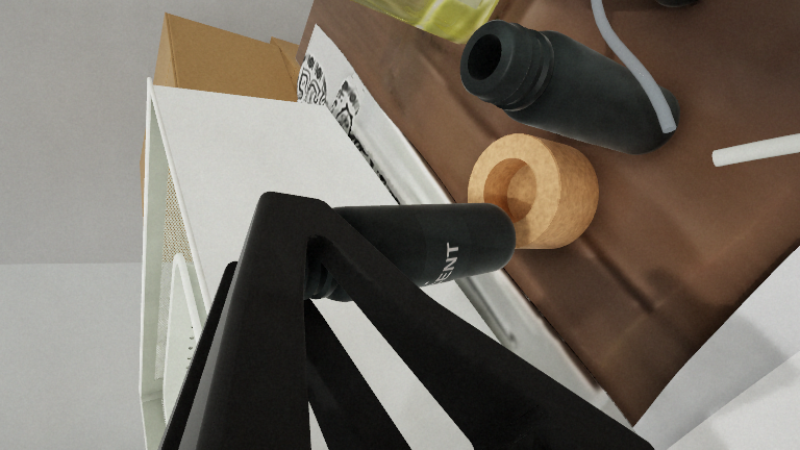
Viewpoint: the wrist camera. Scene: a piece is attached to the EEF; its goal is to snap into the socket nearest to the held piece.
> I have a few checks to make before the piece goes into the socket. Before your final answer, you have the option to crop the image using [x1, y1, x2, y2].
[300, 60, 640, 400]
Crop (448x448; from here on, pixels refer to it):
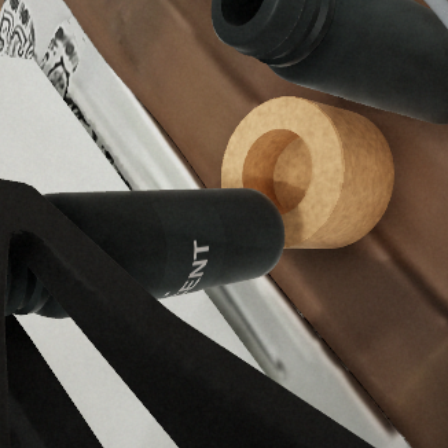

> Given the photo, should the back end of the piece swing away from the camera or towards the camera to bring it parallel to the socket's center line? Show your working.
If it were straight, the piece would be seen about 41° from end-on
It's seen about 36° from end-on
Its back end leans 41 - 36 = 5° towards the camera, so its leading end points away from the camera
=> away

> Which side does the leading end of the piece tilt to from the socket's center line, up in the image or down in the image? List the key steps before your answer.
Leading end at (248,233)
30 mm back along its center line: (168,242)
If it were straight, that would be at (159,230)
The difference has a component of 10.7 px down in the image
At about 4.42 px/mm, that's 10.7 / 4.42 = 2.4 mm
Its back end leans asin(2.4 / 30) = 5° that way, so its leading end points up in the image
=> up

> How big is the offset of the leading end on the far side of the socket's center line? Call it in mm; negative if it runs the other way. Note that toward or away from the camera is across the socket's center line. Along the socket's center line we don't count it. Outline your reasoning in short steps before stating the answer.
Leading end at (248,233), socket at (275,172)
Gap along the axis ≈ 17.5 mm
Pushed straight in, it lands at (291,234)
Its miss has a component of 22.1 px towards the camera
Scale that way ≈ 2.87 px/mm
Offset = 22.1 / 2.87 = 7.7 mm
=> -7.7
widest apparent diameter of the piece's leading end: 90 px
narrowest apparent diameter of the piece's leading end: 74 px
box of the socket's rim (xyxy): [242, 128, 312, 215]
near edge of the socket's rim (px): (312,173)
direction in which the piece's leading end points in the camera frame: [0.73, -0.05, 0.68]
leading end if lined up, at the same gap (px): (232,166)
